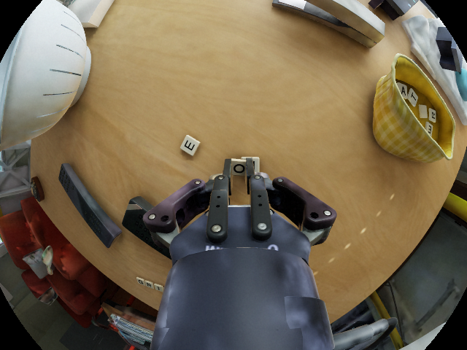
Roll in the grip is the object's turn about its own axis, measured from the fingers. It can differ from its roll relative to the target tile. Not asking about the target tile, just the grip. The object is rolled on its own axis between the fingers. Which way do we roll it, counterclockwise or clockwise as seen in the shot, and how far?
Counterclockwise, 7°

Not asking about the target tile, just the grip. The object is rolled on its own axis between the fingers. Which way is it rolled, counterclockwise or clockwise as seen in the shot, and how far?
Clockwise, 7°

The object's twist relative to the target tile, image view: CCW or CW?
CW

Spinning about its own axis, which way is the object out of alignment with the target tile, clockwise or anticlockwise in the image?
It's out clockwise.

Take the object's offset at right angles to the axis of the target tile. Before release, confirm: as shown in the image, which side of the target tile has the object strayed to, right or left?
Left

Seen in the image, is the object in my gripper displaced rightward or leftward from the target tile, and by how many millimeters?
Leftward, 12.4 mm
